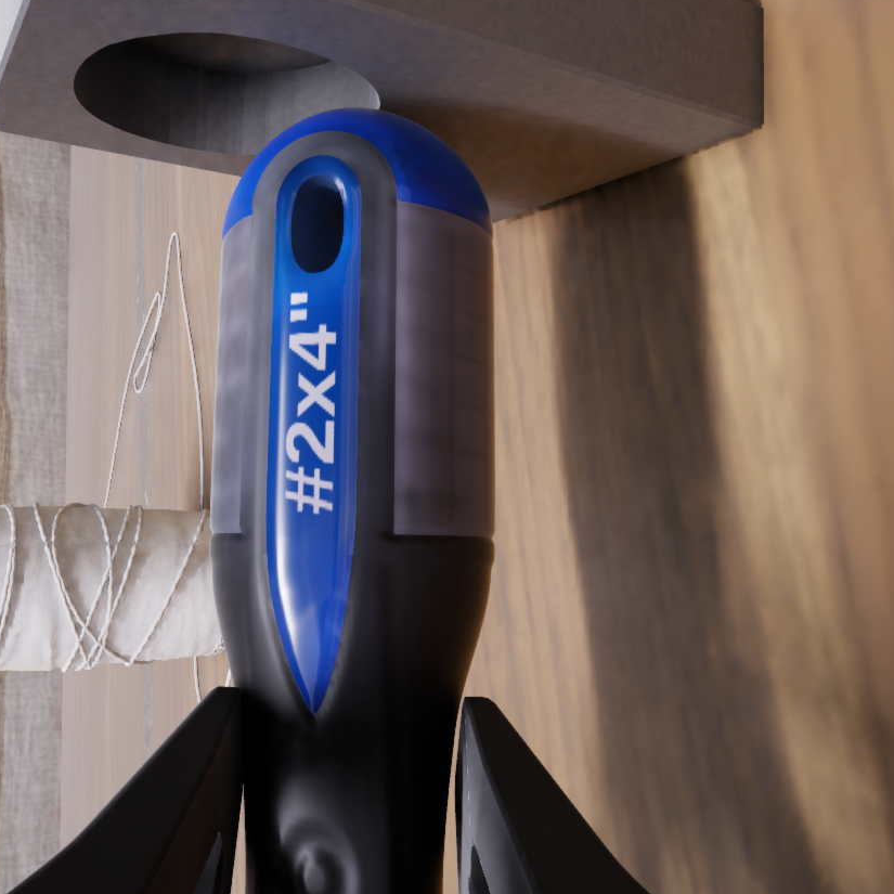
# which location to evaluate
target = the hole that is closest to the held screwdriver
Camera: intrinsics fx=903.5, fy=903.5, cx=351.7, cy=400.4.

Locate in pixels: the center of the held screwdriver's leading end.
(358, 128)
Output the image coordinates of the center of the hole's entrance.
(228, 103)
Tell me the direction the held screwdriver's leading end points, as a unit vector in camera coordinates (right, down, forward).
[0.02, -0.98, 0.17]
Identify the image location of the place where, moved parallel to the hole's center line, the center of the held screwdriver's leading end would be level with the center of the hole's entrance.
(359, 112)
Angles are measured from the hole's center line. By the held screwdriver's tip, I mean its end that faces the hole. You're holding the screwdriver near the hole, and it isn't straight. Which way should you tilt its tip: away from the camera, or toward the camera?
toward
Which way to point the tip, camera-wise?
Toward the camera.
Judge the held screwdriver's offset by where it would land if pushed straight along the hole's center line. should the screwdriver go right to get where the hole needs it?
no
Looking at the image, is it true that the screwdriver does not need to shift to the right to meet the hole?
Yes
